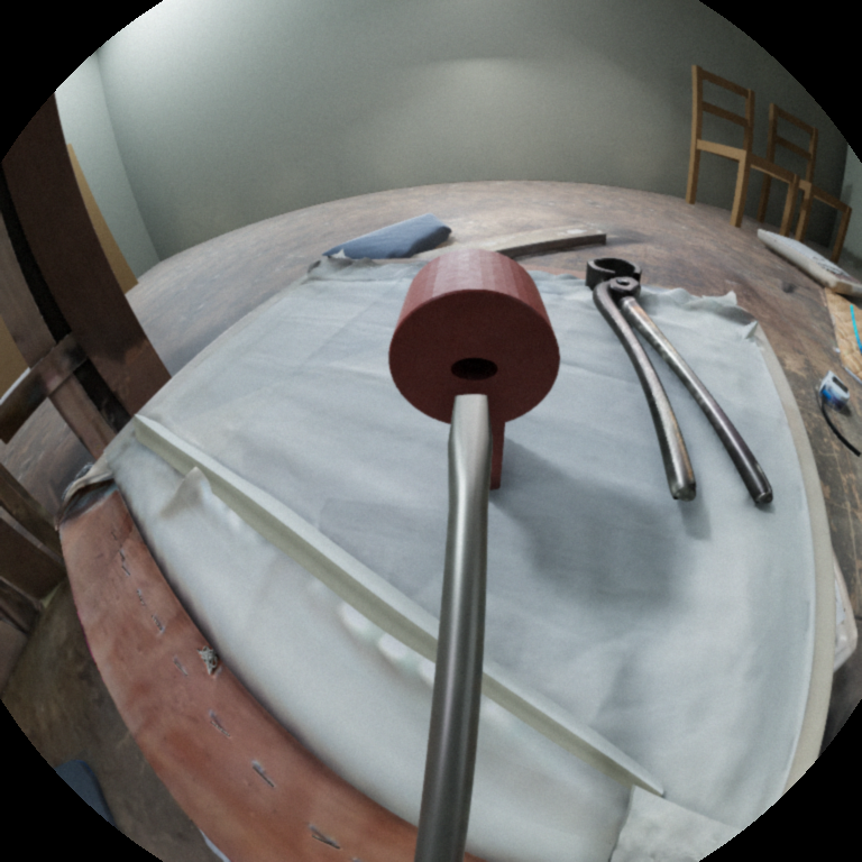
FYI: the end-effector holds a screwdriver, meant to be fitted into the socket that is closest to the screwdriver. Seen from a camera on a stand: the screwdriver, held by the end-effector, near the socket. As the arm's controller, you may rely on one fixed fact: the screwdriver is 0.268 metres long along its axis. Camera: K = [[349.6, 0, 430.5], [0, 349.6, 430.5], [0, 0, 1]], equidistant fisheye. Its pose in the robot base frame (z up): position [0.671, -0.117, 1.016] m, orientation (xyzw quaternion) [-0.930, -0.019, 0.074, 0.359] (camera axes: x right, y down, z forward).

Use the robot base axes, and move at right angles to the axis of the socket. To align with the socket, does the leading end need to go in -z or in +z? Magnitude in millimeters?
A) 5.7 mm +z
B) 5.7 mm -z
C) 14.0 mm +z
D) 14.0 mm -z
B
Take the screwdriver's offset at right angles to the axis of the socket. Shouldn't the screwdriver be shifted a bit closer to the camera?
No
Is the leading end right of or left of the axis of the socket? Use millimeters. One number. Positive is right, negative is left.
-0.8
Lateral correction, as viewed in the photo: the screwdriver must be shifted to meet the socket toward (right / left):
Right
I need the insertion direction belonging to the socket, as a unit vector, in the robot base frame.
[0.00, 1.00, 0.00]
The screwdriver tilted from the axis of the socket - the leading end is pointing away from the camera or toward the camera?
toward
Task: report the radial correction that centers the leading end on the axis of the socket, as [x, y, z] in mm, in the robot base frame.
[0.6, 0.0, -5.7]
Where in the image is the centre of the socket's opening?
[474, 369]
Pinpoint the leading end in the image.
[471, 396]
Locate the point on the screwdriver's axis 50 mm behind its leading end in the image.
[462, 616]
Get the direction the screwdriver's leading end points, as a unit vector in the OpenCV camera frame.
[0.09, -0.77, 0.63]
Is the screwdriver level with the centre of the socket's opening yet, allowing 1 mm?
no
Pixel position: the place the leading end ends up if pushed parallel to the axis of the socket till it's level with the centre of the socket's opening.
[471, 353]
